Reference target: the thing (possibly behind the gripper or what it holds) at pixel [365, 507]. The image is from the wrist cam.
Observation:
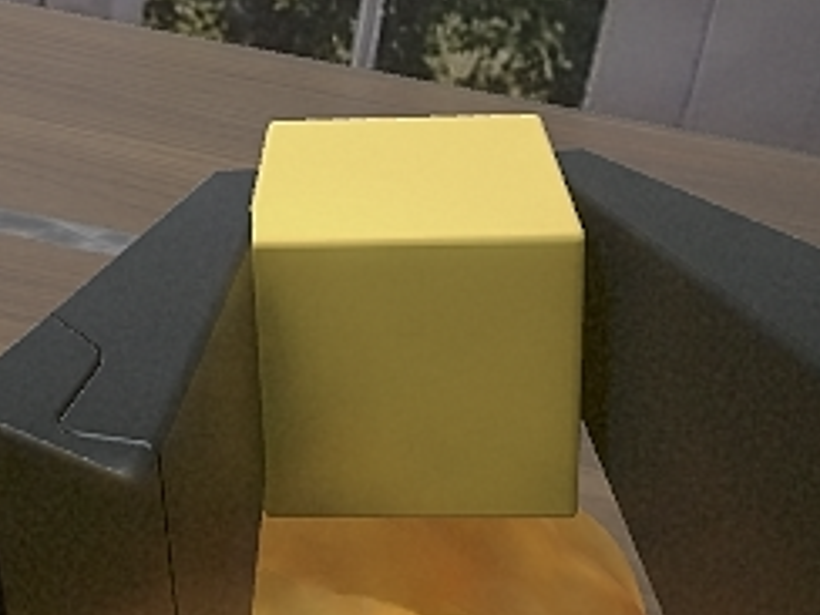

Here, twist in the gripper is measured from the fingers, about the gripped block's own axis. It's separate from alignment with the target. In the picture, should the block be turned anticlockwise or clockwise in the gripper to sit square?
anticlockwise

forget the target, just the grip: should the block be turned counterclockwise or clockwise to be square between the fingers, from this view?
counterclockwise

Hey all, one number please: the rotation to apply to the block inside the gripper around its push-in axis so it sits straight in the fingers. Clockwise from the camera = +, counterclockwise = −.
-5.2°

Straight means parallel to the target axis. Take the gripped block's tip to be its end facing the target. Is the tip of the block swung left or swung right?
It's swung right.

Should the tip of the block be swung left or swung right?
It should be swung left.

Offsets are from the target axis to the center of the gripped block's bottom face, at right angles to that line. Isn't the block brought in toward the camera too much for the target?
No

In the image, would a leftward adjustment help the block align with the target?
Yes

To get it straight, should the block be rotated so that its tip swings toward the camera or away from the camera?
Toward the camera

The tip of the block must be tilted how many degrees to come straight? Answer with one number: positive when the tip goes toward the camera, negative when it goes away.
+4.5°

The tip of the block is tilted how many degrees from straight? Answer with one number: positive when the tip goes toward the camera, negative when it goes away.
-4.5°
